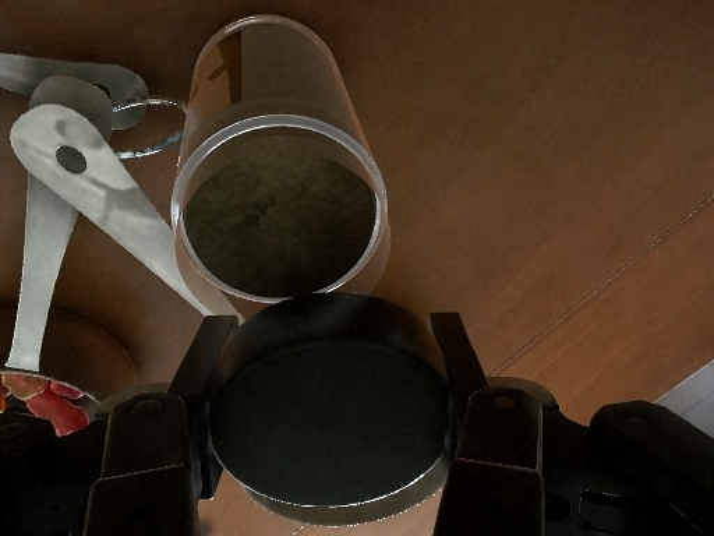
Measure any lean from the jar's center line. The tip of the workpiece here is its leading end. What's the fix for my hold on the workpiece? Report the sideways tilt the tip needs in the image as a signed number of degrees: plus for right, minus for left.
-5°
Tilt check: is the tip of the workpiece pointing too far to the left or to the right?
right
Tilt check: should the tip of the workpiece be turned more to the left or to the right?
left
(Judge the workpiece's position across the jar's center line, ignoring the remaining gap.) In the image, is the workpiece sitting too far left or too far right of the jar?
Right
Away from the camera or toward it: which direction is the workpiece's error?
Away from the camera.
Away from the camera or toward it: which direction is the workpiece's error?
Away from the camera.
